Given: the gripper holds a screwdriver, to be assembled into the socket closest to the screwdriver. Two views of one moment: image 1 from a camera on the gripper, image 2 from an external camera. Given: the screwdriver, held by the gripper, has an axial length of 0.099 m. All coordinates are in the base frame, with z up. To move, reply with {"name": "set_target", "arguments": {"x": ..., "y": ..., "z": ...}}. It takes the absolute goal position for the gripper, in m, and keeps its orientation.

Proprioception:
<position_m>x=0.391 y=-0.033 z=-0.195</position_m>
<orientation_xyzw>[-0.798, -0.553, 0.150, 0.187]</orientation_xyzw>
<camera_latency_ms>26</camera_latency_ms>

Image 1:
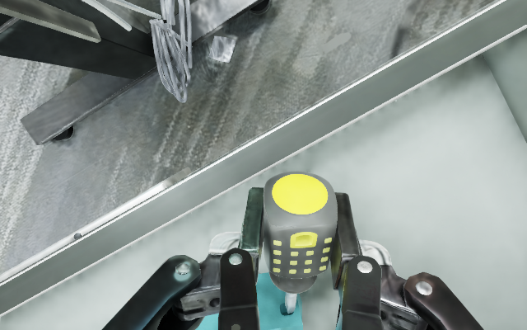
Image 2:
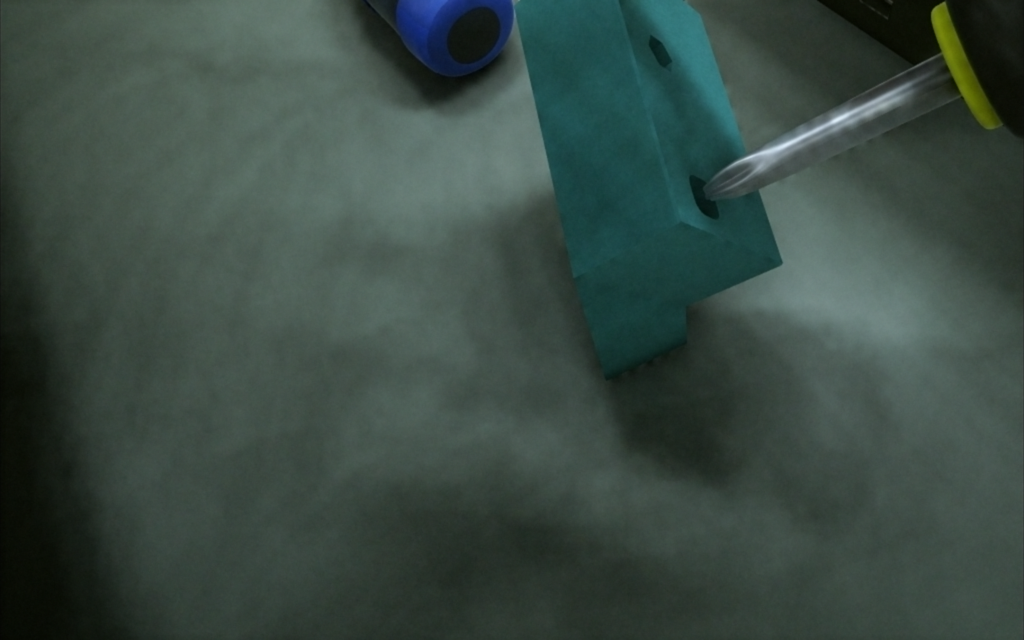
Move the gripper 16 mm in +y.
{"name": "set_target", "arguments": {"x": 0.391, "y": -0.017, "z": -0.195}}
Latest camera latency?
26 ms
